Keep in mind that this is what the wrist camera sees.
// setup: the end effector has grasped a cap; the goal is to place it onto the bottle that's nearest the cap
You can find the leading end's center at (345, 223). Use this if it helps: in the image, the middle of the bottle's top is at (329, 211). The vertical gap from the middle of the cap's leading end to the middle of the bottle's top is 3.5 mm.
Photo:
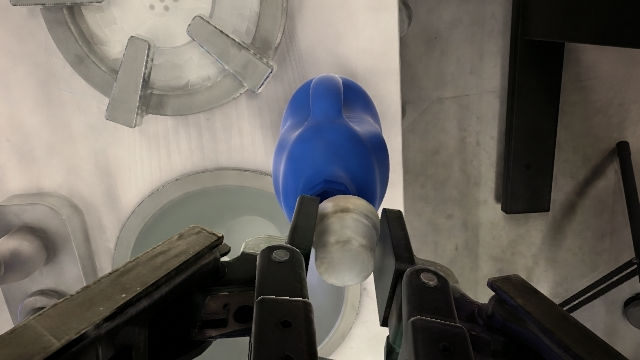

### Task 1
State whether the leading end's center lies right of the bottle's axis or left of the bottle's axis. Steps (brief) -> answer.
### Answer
Leading end at (345, 223), bottle at (329, 211)
Gap along the axis ≈ 3.5 mm
Pushed straight on, it lands at (345, 219)
Its miss has a component of 16.1 px right
Scale that way ≈ 2.72 px/mm
Offset = 16.1 / 2.72 = 5.9 mm
So: right

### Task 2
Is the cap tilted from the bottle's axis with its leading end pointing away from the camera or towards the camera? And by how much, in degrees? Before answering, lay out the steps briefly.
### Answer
Leading end at (345, 223)
20 mm back along its center line: (344, 257)
If it were straight, that would be at (346, 249)
The difference has a component of 8.2 px away from the camera
At about 2.76 px/mm, that's 8.2 / 2.76 = 3.0 mm
Its rear end leans asin(3.0 / 20) = 9° that way, so its leading end points towards the camera
So: towards, 9°

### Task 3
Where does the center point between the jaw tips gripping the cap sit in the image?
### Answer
(346, 226)

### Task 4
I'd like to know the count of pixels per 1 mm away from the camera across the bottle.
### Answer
2.5

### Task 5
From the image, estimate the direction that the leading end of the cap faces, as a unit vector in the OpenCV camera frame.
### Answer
[0.07, -0.47, 0.88]

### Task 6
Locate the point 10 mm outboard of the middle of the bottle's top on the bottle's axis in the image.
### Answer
(328, 222)
